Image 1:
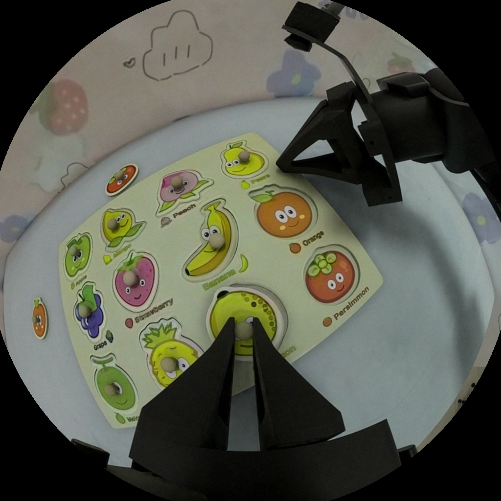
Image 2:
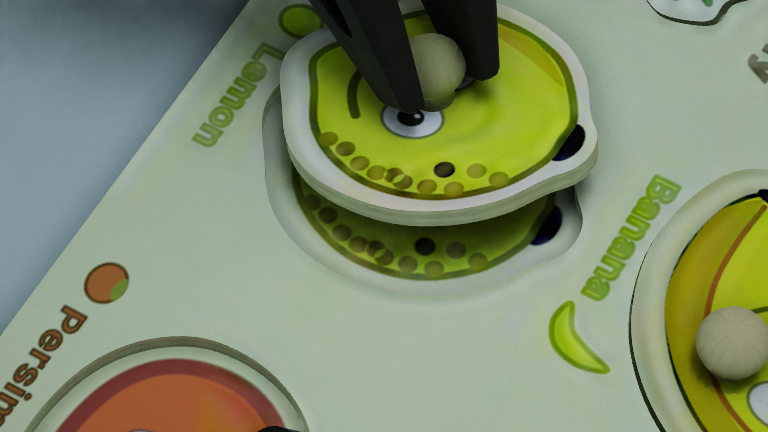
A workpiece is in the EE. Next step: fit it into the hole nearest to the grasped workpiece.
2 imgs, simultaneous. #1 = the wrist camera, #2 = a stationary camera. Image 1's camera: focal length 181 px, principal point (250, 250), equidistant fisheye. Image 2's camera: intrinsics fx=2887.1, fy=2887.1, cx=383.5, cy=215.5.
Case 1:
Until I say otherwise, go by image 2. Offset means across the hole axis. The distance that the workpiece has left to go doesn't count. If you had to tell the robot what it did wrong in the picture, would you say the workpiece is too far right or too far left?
I'd say it's too far right.
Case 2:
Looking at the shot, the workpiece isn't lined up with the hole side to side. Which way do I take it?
Left
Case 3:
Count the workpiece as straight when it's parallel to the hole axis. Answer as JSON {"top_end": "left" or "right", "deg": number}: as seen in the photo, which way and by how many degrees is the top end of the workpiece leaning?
{"top_end": "left", "deg": 6}
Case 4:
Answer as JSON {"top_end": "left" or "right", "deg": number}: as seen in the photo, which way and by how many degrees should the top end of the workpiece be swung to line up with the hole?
{"top_end": "right", "deg": 6}
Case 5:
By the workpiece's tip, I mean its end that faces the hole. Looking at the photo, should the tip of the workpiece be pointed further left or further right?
It should be pointed further left.
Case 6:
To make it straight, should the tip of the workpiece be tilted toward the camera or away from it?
The tip should be tilted 11° away from the camera.
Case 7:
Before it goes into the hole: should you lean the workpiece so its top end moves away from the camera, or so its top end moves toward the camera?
toward
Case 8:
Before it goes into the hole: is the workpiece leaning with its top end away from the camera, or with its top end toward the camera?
away
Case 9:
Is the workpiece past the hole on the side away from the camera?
Yes
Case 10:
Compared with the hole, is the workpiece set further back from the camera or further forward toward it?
Further back
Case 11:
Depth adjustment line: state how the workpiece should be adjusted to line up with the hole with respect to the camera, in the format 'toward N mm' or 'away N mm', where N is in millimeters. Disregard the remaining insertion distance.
toward 5.2 mm
